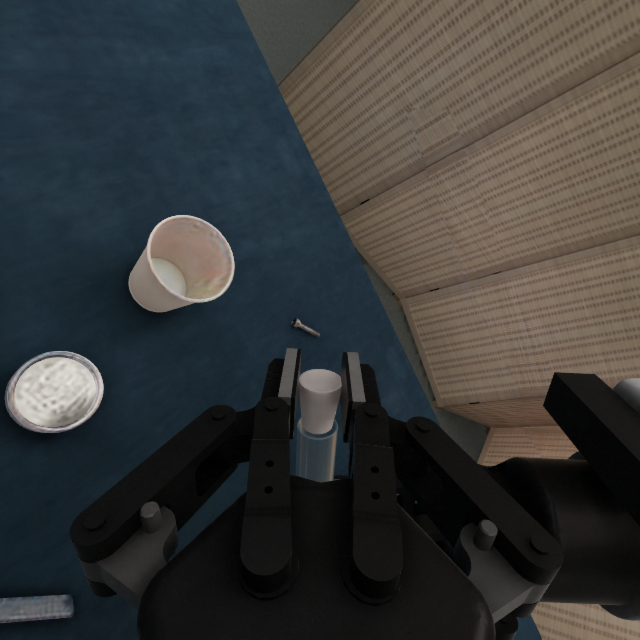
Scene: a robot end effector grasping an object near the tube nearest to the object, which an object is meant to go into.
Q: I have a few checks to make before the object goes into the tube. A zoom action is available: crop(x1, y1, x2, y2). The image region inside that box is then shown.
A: crop(240, 340, 370, 470)
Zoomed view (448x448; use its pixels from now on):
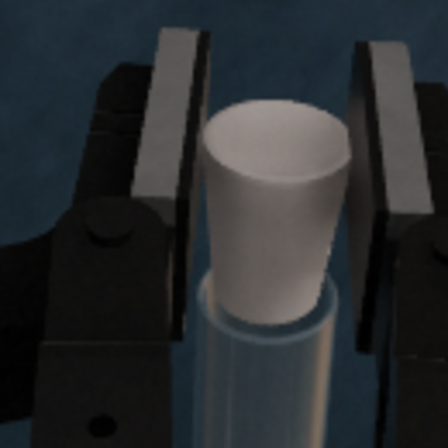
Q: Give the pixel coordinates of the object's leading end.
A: [265, 292]
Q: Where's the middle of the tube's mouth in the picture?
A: [267, 291]
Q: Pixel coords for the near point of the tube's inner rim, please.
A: [265, 334]
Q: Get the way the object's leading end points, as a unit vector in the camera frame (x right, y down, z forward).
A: [-0.07, 0.91, 0.41]
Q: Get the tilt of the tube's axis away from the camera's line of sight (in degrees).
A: 51°
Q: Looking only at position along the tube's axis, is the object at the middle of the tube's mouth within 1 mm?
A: No
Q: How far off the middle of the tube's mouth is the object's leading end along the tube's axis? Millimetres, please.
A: 5.2 mm
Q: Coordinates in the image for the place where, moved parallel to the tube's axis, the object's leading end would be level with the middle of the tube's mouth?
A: [264, 321]
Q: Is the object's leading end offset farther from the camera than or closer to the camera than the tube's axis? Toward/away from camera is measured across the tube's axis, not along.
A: Closer
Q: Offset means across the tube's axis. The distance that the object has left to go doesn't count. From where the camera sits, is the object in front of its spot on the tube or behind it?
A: in front
